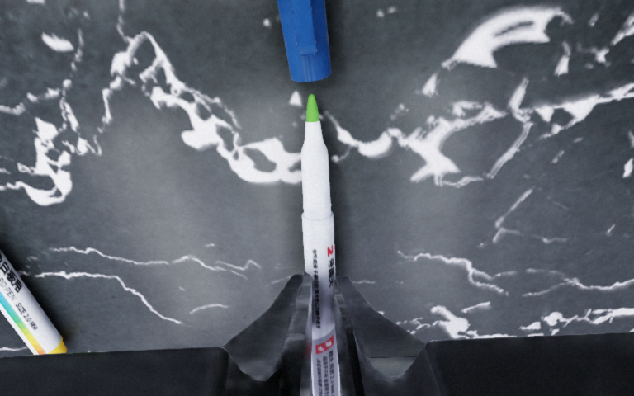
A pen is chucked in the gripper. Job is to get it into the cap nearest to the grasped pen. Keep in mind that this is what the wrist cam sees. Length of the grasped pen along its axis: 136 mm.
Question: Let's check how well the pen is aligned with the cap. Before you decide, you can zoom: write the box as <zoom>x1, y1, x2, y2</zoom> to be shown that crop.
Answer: <zoom>260, 30, 450, 220</zoom>
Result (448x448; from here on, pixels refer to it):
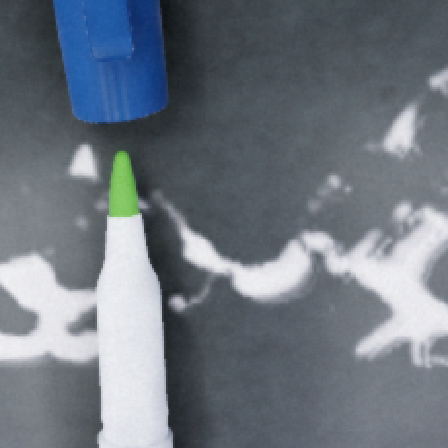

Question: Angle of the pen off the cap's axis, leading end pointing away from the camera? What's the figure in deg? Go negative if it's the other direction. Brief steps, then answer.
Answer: Leading end at (121, 150)
30 mm back along its center line: (133, 384)
If it were straight, that would be at (151, 364)
The difference has a component of 21.0 px towards the camera
At about 3.92 px/mm, that's 21.0 / 3.92 = 5.4 mm
Its back end leans asin(5.4 / 30) = 10° that way, so its leading end points away from the camera
=> 10

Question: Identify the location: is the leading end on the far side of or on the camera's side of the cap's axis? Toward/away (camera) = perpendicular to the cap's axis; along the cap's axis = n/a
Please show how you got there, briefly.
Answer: Leading end at (121, 150), cap at (120, 107)
Gap along the axis ≈ 6.2 mm
Pushed straight in, it lands at (114, 99)
Its miss has a component of 9.0 px away from the camera
Scale that way ≈ 2.55 px/mm
Offset = 9.0 / 2.55 = 3.5 mm
=> far side

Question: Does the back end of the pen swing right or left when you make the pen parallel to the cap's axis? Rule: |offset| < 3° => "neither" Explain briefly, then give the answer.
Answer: Leading end at (121, 150)
30 mm back along its center line: (133, 384)
If it were straight, that would be at (151, 364)
The difference has a component of 20.0 px left
At about 7.54 px/mm, that's 20.0 / 7.54 = 2.7 mm
Its back end leans asin(2.7 / 30) = 5° that way, so its leading end points right
=> right

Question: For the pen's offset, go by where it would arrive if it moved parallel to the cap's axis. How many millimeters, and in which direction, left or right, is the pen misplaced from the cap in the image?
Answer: 0.6 mm, left

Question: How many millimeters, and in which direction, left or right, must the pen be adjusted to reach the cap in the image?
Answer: 0.6 mm, right

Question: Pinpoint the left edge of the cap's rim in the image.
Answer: (79, 113)

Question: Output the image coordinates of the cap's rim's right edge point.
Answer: (161, 101)

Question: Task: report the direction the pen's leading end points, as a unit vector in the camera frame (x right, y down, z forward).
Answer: [-0.05, -0.92, -0.38]

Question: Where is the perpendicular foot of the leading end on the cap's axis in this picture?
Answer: (127, 160)
